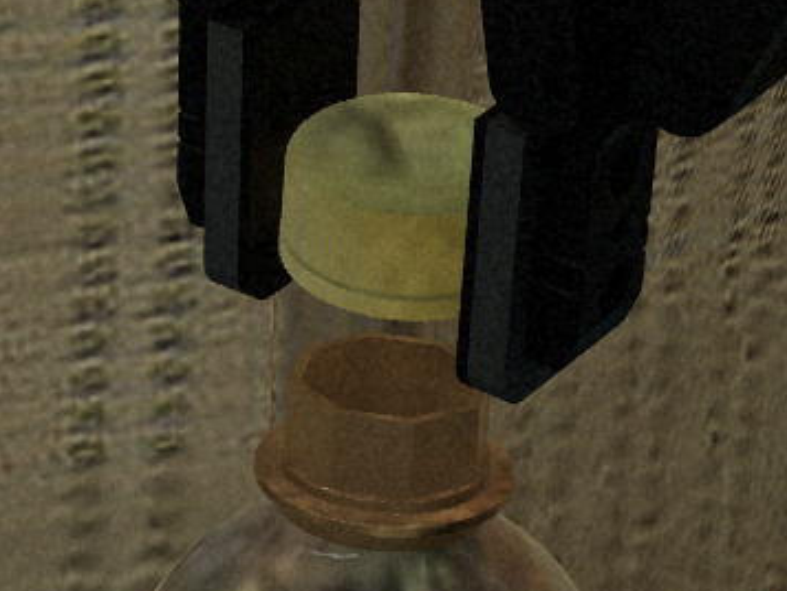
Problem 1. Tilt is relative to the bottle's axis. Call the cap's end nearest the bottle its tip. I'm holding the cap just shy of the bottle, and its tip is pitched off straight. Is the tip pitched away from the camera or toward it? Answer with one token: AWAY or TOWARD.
AWAY
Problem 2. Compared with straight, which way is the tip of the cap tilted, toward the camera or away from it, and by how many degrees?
Away from the camera, 7°
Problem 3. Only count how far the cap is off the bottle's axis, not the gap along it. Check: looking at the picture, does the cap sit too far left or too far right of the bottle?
Too far right
